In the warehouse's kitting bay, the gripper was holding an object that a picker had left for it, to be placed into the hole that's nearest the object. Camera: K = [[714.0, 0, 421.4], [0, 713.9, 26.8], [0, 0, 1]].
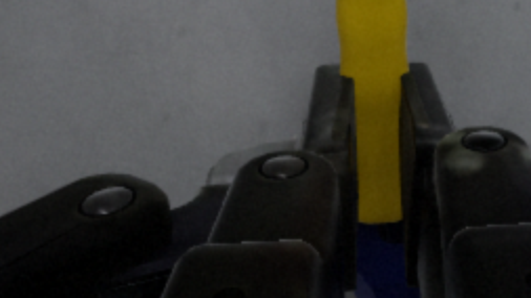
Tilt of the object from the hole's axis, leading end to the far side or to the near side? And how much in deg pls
9° to the near side
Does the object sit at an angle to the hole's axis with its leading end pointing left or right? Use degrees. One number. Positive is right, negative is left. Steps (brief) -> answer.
Leading end at (381, 212)
30 mm back along its center line: (373, 56)
If it were straight, that would be at (327, 80)
The difference has a component of 52.6 px right
At about 6.1 px/mm, that's 52.6 / 6.1 = 8.6 mm
Its tail end leans asin(8.6 / 30) = 17° that way, so its leading end points left
Answer: -17
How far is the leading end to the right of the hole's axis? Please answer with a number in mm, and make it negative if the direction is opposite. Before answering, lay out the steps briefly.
Leading end at (381, 212), hole at (417, 207)
Gap along the axis ≈ 1.5 mm
Pushed straight in, it lands at (383, 218)
Its miss has a component of 34.9 px left
Scale that way ≈ 5.52 px/mm
Offset = 34.9 / 5.52 = 6.3 mm
Answer: -6.3
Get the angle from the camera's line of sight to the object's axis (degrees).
58
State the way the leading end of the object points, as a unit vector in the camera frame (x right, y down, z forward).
[0.03, 0.95, 0.30]
